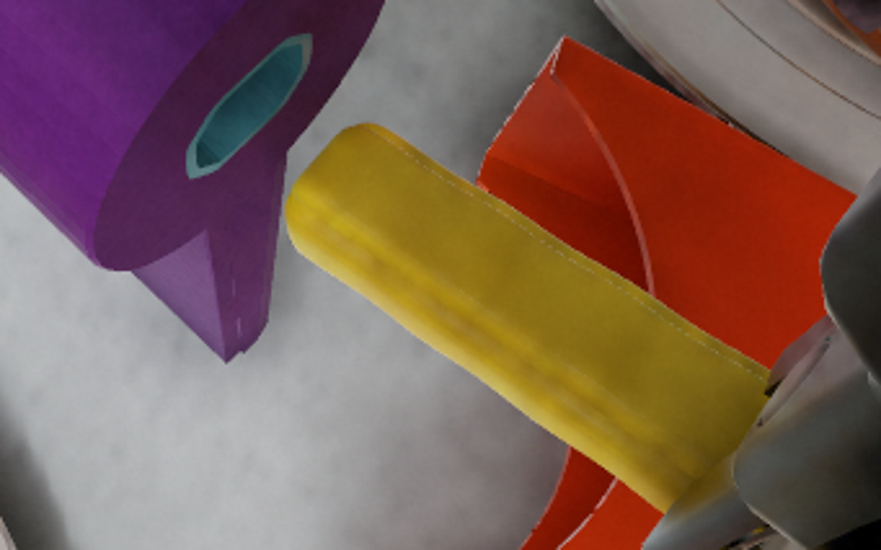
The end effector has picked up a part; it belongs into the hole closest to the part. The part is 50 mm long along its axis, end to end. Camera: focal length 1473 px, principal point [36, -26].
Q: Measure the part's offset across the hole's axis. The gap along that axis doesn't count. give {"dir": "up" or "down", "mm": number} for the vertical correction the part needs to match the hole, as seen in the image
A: {"dir": "up", "mm": 0.6}
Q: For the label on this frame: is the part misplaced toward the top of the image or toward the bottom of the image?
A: Bottom
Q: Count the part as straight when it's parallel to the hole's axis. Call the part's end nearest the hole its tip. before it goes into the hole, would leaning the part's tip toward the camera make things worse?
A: no
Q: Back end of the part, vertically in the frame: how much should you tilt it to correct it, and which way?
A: 6.2°, down
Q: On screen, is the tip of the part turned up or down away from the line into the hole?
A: down
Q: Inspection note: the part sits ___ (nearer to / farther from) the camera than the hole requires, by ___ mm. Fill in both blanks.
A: Farther from, 2.2 mm
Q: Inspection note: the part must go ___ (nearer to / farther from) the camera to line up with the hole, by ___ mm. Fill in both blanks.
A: Nearer to, 2.2 mm
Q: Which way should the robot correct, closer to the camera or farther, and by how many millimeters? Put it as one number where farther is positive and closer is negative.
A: -2.2 mm
